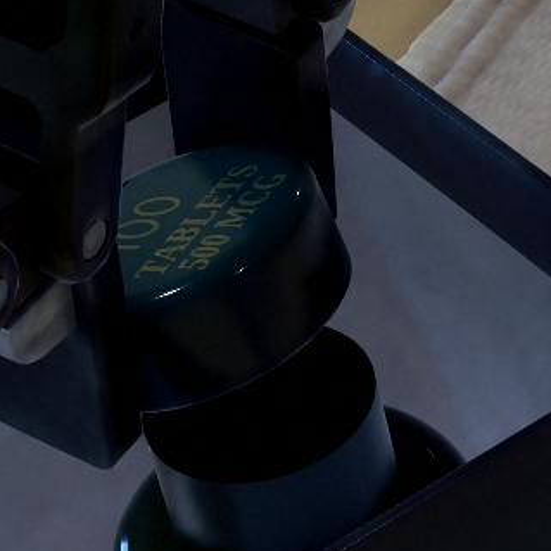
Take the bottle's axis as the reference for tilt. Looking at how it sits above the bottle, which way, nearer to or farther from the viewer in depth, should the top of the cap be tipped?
Toward the viewer

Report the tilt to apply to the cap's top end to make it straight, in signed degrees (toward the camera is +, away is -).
+12°

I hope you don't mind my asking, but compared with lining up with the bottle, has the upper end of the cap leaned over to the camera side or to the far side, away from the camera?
Far side

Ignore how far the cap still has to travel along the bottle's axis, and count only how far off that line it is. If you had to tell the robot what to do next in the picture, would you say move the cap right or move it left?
I'd say move it right.

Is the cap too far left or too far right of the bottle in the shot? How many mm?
Left, 2.9 mm

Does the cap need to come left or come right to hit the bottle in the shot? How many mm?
Right, 2.9 mm

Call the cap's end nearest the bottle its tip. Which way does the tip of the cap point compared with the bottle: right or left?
Right

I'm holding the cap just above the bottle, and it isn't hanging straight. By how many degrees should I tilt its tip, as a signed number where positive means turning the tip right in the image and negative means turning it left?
-9°

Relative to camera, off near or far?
Far

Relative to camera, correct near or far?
Near
